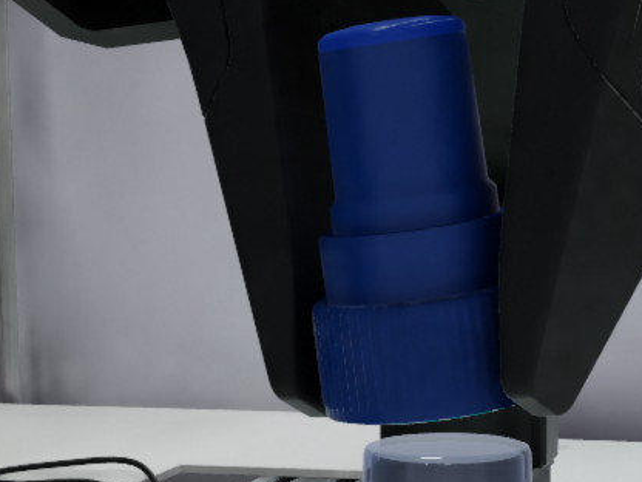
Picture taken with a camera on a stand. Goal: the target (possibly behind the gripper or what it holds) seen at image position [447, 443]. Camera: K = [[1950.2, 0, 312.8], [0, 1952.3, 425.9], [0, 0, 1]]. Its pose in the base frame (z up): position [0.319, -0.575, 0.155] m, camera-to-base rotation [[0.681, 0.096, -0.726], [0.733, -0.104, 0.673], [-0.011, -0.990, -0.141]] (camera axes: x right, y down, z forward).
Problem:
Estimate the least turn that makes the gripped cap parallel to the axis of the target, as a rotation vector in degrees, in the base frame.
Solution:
[-7, 3, 0]
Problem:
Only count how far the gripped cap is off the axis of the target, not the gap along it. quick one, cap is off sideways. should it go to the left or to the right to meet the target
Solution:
to the right
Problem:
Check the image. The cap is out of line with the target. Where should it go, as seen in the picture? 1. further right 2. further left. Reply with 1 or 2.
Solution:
1
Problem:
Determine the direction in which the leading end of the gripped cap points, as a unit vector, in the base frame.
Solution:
[0.06, 0.12, -0.99]
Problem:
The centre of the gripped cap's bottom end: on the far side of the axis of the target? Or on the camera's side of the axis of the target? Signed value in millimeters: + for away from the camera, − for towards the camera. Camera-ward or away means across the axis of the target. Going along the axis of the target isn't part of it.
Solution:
-1.4
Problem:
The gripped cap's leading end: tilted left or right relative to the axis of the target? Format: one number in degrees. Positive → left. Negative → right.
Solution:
-7
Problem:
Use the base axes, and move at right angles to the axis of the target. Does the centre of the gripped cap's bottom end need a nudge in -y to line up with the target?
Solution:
no
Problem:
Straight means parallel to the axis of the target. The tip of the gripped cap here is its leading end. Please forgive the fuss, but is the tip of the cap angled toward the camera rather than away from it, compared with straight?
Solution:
No
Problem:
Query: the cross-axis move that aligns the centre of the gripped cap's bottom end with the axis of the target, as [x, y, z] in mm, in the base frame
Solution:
[-0.3, 1.6, 0.0]
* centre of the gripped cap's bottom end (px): (439, 400)
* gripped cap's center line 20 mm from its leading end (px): (418, 237)
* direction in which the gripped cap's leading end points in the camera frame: [0.14, 0.97, 0.18]
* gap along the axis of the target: 5.5 mm
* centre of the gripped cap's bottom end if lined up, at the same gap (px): (447, 399)
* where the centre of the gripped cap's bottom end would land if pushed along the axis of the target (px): (439, 445)
